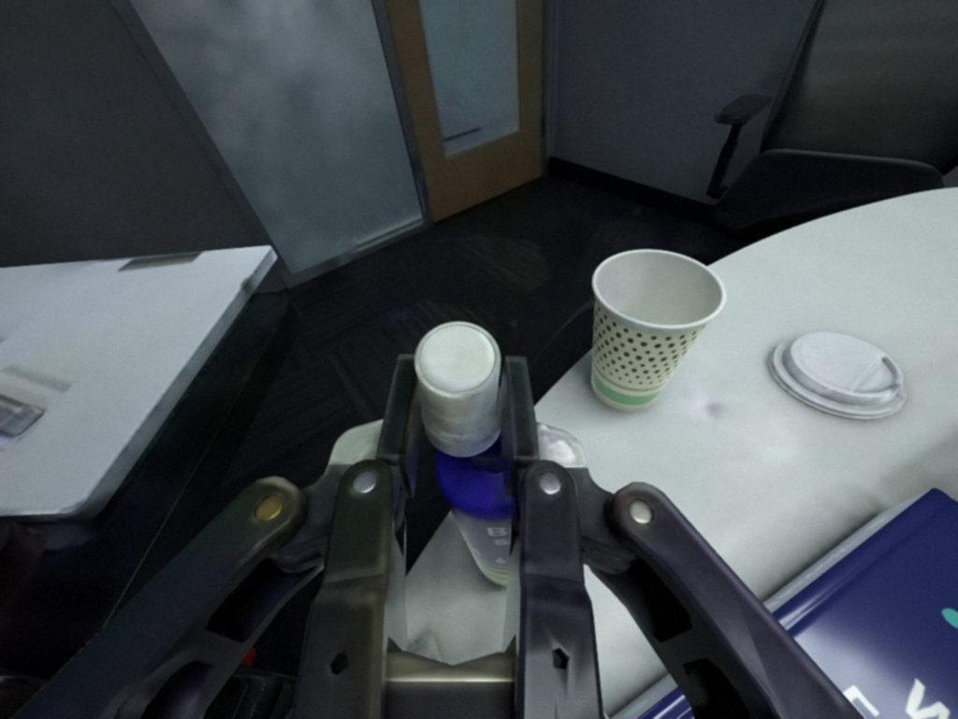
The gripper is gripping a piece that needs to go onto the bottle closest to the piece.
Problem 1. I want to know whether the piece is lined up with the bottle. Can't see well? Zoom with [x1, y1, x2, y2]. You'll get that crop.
[330, 270, 580, 520]
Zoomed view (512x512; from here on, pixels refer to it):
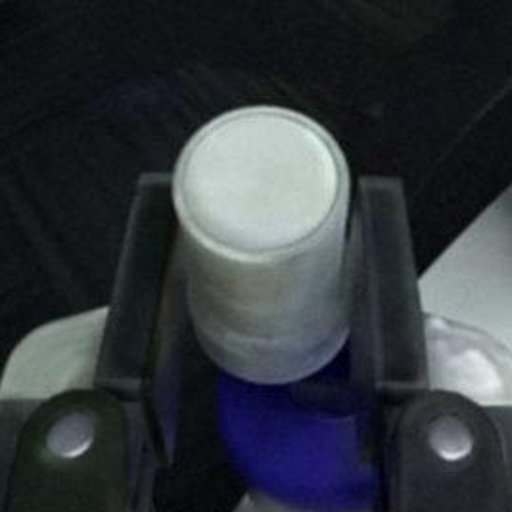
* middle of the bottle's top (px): (324, 329)
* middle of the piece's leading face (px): (272, 302)
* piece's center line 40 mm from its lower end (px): (264, 202)
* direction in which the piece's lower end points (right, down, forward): [-0.01, 0.46, 0.89]
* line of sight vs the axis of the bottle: 31°
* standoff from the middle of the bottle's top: 10 mm
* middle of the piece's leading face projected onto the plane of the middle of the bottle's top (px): (279, 331)
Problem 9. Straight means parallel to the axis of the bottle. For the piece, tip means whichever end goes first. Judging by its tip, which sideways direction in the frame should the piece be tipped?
Right
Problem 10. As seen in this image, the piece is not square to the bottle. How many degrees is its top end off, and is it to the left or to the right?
4 degrees, to the right
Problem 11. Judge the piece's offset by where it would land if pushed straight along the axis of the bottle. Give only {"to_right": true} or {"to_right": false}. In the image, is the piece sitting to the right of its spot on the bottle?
{"to_right": false}
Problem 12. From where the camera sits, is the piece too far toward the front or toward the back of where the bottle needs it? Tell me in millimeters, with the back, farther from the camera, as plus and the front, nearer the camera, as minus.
+2 mm
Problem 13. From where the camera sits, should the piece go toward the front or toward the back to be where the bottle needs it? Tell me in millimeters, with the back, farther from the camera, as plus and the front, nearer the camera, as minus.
-2 mm
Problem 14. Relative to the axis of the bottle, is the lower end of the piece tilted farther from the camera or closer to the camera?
farther
